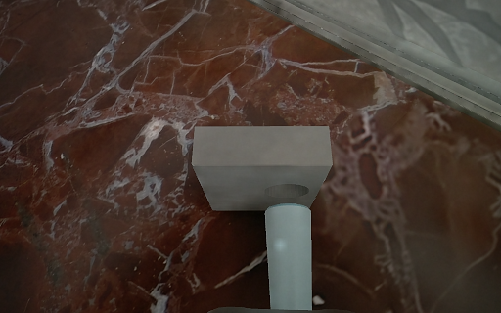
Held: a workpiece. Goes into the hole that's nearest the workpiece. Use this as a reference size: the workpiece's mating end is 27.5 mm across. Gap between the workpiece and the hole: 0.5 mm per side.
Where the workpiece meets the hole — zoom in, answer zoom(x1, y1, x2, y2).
zoom(160, 123, 350, 313)
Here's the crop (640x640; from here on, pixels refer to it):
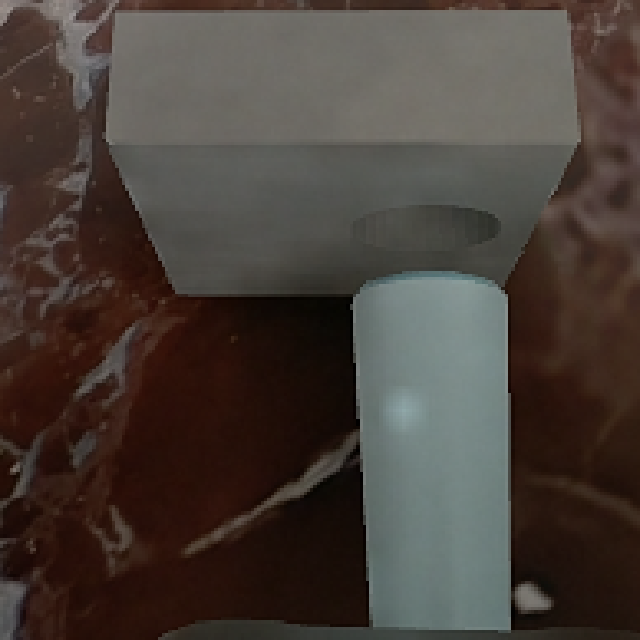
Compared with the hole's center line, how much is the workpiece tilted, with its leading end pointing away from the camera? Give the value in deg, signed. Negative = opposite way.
2
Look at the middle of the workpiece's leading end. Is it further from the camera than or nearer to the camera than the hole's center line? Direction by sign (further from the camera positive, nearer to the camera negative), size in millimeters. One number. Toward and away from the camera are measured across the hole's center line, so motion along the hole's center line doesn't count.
-6.0
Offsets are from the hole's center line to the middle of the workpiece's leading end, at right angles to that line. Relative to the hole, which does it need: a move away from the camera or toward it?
away
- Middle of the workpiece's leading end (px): [428, 285]
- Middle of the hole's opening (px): [425, 229]
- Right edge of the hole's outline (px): [502, 227]
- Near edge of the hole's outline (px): [424, 204]
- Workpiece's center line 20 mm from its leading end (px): [432, 397]
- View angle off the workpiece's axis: 73 degrees
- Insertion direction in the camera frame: [0.01, -0.91, 0.40]
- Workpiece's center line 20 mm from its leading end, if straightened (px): [433, 398]
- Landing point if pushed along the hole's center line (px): [426, 219]
